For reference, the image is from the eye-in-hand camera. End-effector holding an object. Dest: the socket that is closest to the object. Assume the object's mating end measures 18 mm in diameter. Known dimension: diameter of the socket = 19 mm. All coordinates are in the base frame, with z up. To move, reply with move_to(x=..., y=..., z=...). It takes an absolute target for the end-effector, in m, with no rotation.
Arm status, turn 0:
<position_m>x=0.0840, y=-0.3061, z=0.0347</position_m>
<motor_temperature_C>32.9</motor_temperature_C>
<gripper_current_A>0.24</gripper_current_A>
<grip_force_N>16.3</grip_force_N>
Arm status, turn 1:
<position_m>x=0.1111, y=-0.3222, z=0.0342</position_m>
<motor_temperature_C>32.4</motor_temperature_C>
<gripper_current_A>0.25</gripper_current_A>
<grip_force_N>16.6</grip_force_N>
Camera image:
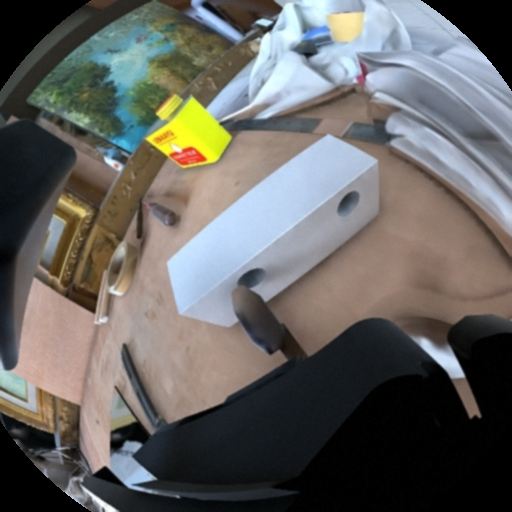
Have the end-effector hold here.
move_to(x=0.1111, y=-0.3222, z=0.0342)
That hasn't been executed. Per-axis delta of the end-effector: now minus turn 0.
x=0.0271, y=-0.0161, z=-0.0005
